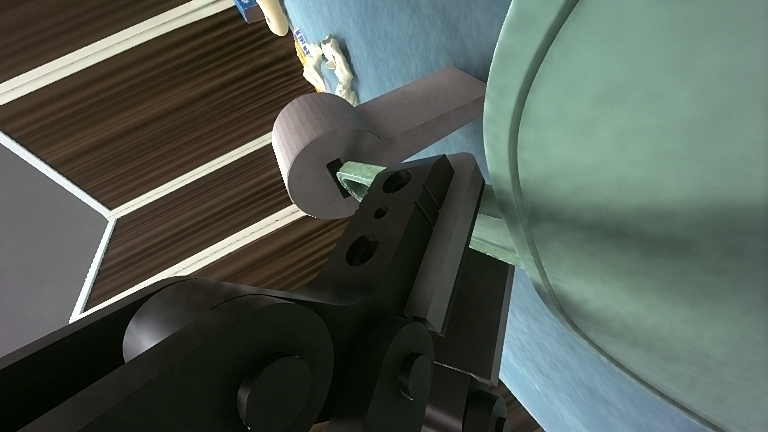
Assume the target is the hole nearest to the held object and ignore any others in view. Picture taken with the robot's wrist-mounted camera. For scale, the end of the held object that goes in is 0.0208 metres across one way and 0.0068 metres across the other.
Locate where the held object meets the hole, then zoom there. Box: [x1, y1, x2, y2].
[280, 150, 380, 250]
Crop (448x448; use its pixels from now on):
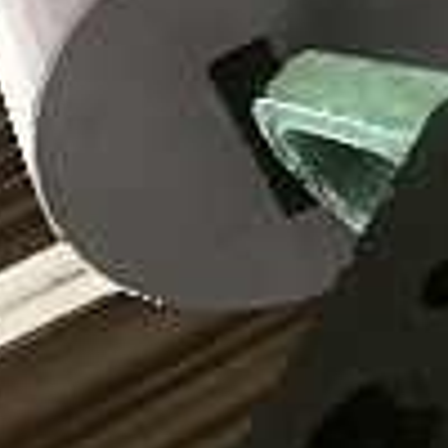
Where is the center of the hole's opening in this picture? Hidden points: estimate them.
x=284, y=130
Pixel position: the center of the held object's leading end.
x=304, y=138
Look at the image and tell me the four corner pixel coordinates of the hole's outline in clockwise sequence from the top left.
x=201, y=66, x=280, y=26, x=355, y=185, x=287, y=221
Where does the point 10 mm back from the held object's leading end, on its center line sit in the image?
x=358, y=155
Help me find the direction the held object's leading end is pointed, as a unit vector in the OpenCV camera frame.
[-0.59, -0.24, 0.77]
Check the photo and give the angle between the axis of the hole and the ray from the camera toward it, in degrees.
40
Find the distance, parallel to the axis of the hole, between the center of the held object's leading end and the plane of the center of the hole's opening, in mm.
3.7 mm
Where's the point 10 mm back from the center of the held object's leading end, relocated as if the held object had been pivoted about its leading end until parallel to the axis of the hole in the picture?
x=340, y=200
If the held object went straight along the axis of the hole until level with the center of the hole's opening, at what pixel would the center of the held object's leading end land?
x=292, y=117
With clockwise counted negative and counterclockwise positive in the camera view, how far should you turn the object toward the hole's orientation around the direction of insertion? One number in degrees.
-9°
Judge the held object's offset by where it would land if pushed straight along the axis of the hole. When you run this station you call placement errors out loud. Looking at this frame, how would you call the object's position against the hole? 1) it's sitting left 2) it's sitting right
2
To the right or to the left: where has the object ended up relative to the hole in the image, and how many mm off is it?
To the right, 1.3 mm
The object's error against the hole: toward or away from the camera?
Toward
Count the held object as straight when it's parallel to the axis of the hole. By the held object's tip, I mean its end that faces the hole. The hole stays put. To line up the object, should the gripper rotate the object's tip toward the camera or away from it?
Rotate the tip 18° toward the camera.
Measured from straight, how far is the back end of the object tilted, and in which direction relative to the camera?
18°, toward the camera
